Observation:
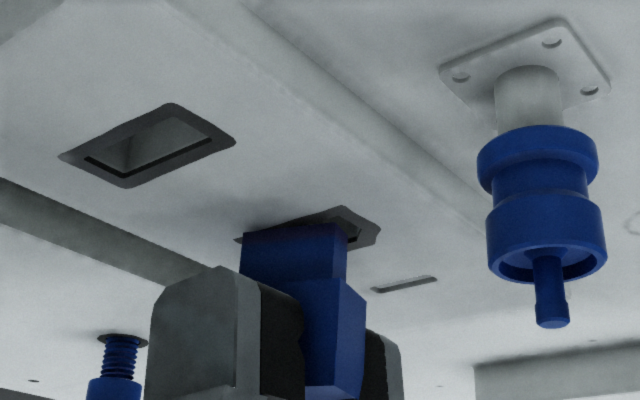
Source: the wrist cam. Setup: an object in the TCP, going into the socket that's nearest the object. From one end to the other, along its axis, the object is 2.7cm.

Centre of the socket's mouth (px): (313, 238)
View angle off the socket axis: 66.0°

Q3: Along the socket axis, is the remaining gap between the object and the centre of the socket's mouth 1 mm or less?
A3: Yes
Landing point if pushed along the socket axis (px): (297, 233)
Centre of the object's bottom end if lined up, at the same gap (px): (313, 241)

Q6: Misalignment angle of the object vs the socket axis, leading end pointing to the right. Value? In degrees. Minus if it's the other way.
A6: 1.3

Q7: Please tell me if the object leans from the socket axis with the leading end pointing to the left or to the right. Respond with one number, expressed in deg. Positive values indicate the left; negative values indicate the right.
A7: -1.3

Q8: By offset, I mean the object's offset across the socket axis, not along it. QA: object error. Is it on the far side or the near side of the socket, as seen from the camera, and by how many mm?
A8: Near side, 2.0 mm

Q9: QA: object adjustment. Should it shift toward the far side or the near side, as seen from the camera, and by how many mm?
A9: Far side, 2.0 mm

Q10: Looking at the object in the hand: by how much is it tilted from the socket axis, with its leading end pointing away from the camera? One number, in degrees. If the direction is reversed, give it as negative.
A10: -1.6

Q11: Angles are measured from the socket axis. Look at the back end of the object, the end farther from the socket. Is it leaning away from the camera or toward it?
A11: Away
